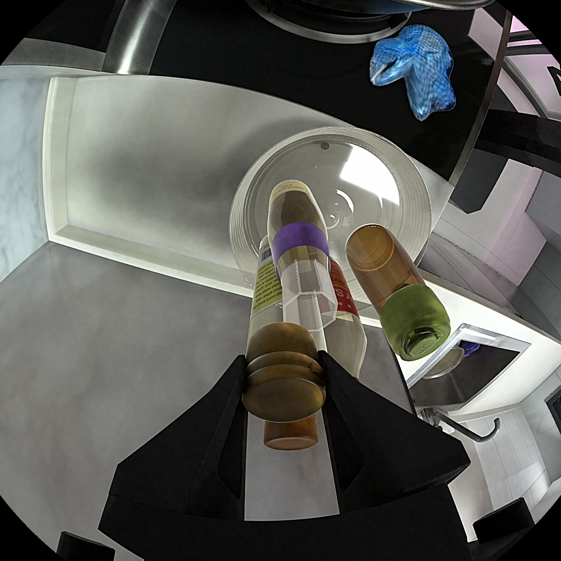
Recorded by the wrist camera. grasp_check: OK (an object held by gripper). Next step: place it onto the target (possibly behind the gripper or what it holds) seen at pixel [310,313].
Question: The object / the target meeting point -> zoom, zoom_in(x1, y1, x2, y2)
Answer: zoom_in(160, 250, 340, 430)
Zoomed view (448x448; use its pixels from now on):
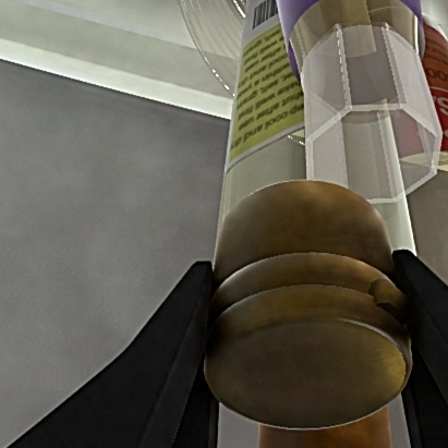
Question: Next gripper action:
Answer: Swing the object's rear end 9 degrees away from the camera, pivoting on its leading end. Move the object 15.3 mm right and 13.0 mm towards the camera. Then guide it straight on.
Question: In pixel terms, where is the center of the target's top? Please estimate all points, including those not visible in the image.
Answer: (373, 157)
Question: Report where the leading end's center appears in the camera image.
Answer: (302, 246)
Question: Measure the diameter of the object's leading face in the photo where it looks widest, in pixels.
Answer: 170
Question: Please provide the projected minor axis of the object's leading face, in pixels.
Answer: 125
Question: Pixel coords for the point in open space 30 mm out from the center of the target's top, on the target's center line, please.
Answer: (391, 282)
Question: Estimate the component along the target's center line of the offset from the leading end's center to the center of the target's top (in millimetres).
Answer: 10.3
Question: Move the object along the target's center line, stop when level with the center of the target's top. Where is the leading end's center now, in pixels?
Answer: (302, 208)
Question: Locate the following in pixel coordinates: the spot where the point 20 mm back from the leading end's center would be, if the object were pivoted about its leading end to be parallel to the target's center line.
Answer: (304, 331)
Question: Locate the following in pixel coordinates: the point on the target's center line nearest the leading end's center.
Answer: (379, 195)
